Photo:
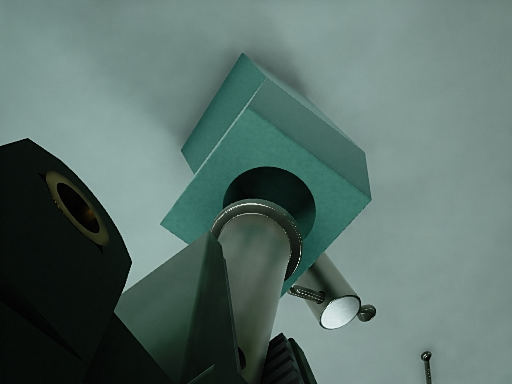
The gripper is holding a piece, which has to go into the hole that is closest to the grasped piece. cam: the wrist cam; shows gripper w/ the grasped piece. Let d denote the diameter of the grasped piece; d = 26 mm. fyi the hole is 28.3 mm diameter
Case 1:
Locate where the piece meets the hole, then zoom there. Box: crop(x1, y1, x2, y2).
crop(150, 140, 390, 380)
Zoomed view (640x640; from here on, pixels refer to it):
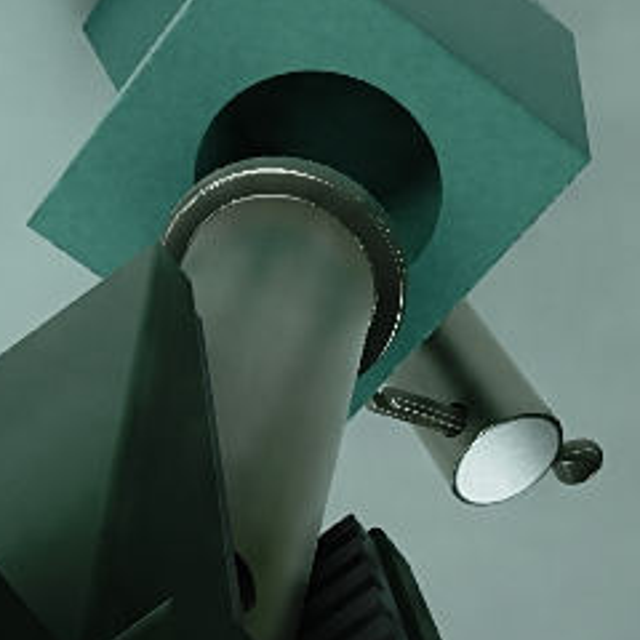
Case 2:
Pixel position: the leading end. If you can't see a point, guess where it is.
[283, 271]
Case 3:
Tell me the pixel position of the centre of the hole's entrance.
[316, 188]
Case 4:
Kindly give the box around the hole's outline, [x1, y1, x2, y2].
[193, 71, 441, 299]
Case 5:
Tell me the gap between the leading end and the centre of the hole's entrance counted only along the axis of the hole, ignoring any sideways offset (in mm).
17 mm
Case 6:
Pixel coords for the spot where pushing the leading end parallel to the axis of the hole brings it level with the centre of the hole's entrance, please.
[303, 205]
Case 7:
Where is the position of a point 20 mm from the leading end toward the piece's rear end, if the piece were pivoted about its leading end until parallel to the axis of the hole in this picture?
[253, 370]
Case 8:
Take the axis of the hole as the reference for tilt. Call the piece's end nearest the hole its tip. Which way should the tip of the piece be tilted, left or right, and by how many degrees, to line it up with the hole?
Left, 2 degrees
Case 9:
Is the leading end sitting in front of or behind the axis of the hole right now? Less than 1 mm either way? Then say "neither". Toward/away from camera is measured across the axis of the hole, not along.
behind
